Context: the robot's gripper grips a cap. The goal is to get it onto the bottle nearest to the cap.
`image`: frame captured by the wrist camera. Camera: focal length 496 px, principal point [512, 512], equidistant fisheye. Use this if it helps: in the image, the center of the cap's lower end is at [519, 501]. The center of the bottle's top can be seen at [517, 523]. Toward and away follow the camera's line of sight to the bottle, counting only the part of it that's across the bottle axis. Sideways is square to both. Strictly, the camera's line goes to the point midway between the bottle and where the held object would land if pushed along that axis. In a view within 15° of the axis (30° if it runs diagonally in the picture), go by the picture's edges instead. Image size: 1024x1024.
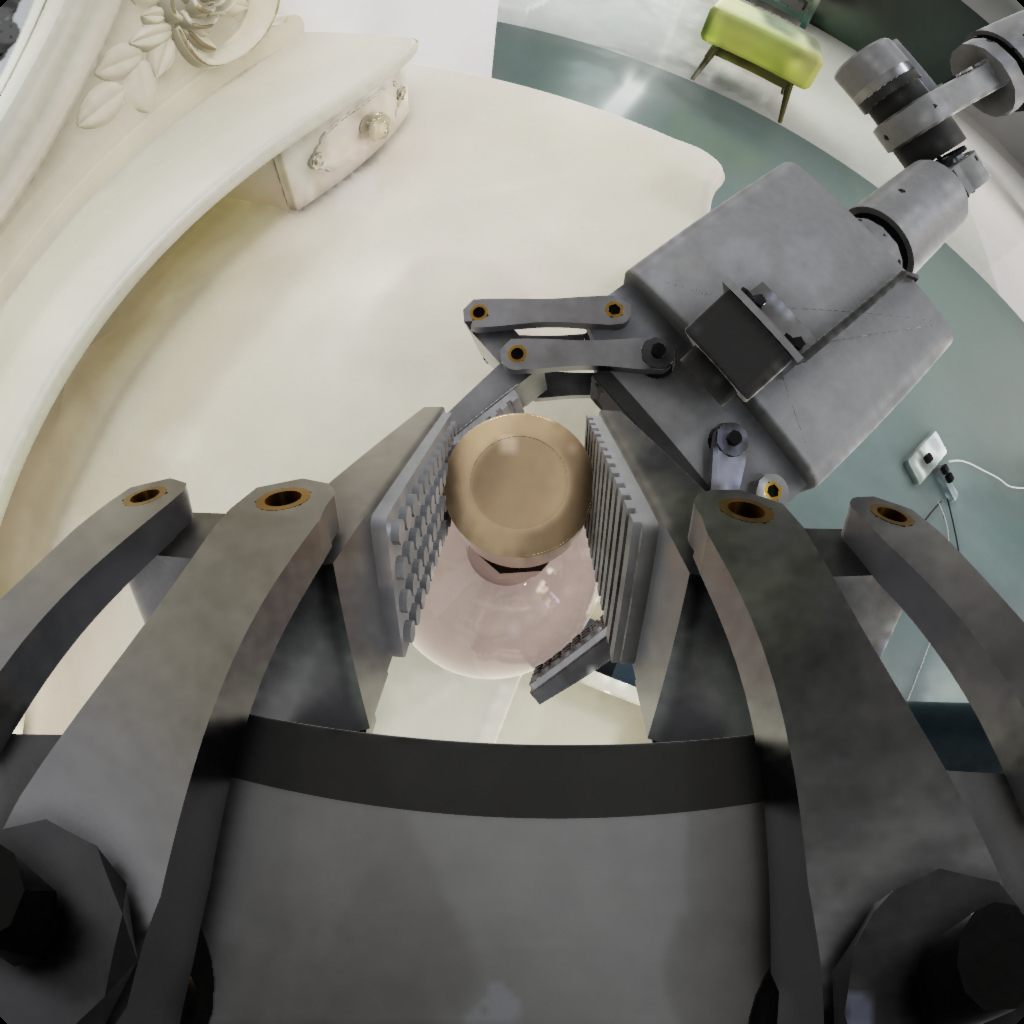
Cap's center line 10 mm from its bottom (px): [519, 488]
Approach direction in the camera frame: [-0.10, 0.25, 0.96]
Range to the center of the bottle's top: 11.1 cm
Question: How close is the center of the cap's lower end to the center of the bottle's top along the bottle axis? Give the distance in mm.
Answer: Unclear when looking along the axis: about 0 to 12 mm. A side view would help.
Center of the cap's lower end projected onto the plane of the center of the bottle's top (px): [517, 507]
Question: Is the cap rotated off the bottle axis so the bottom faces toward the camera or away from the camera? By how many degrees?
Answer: Away, 4°
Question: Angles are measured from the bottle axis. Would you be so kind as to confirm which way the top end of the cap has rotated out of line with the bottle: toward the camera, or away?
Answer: Toward
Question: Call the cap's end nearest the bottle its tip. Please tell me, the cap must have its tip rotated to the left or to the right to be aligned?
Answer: To the left.
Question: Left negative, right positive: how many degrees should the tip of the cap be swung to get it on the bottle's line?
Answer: -6°
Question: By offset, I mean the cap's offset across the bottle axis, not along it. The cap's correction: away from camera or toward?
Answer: Toward the camera.
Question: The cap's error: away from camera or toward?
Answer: Away from the camera.
